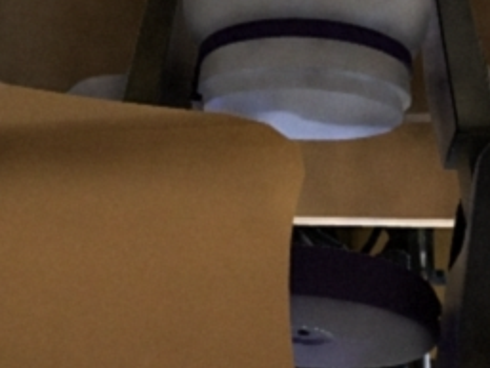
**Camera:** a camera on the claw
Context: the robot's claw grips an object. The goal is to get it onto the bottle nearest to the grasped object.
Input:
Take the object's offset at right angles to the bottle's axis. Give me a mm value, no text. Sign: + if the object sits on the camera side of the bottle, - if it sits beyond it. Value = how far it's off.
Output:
-3.1
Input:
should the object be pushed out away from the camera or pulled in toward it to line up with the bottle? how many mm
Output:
pulled in toward the camera, 3.1 mm
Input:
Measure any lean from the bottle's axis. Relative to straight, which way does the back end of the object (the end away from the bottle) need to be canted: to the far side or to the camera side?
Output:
Far side
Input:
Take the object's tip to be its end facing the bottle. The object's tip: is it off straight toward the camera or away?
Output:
Away, by 13.4°.
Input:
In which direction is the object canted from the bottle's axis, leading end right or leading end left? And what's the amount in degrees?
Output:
0.4 degrees right
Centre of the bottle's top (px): (302, 118)
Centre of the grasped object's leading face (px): (302, 292)
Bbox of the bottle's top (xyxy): [204, 88, 404, 141]
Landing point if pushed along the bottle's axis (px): (307, 123)
